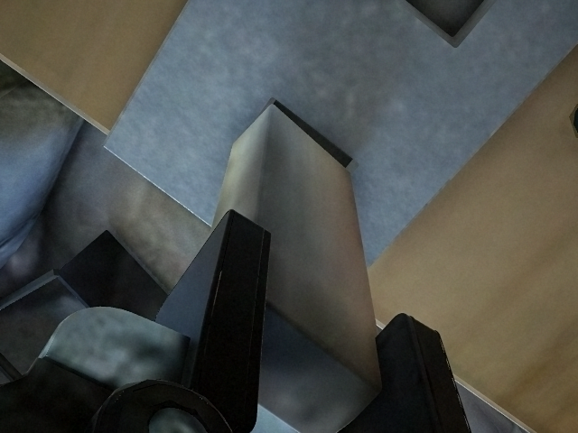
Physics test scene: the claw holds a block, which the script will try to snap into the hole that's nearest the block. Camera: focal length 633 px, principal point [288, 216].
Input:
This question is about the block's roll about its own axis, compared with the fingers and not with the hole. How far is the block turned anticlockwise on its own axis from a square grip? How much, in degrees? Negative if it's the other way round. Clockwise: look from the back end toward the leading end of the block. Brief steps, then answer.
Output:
Across its leading end, its midline runs from [251, 123] to [331, 192]
Square in the fingers, that would run from [246, 130] to [336, 186]
So it's rolled about 9° clockwise
So: -9
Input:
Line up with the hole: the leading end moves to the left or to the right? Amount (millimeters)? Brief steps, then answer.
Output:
Leading end at [292, 158], hole at [298, 153]
Gap along the axis ≈ 5.5 mm
Pushed straight in, it lands at [296, 152]
Its miss has a component of 1.3 px to the left
Scale that way ≈ 3.95 px/mm
Offset = 1.3 / 3.95 = 0.3 mm
So: right, 0.3 mm
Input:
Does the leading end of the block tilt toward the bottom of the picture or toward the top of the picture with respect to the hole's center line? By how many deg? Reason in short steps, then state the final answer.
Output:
Leading end at [292, 158]
50 mm back along its center line: [288, 272]
If it were straight, that would be at [234, 243]
The difference has a component of 26.2 px toward the bottom of the picture
At about 5.29 px/mm, that's 26.2 / 5.29 = 5.0 mm
Its back end leans asin(5.0 / 50) = 6° that way, so its leading end points toward the top of the picture
So: up, 6°
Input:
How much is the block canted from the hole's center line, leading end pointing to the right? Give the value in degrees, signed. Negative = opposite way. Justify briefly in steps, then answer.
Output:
Leading end at [292, 158]
50 mm back along its center line: [288, 272]
If it were straight, that would be at [234, 243]
The difference has a component of 52.7 px to the right
At about 5.73 px/mm, that's 52.7 / 5.73 = 9.2 mm
Its back end leans asin(9.2 / 50) = 11° that way, so its leading end points to the left
So: -11
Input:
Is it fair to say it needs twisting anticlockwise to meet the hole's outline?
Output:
Yes
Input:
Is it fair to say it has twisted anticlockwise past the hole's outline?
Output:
No
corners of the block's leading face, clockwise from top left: [272, 101], [351, 173], [311, 211], [231, 144]
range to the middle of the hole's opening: 15.8 cm
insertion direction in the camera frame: [0.20, -0.37, 0.91]
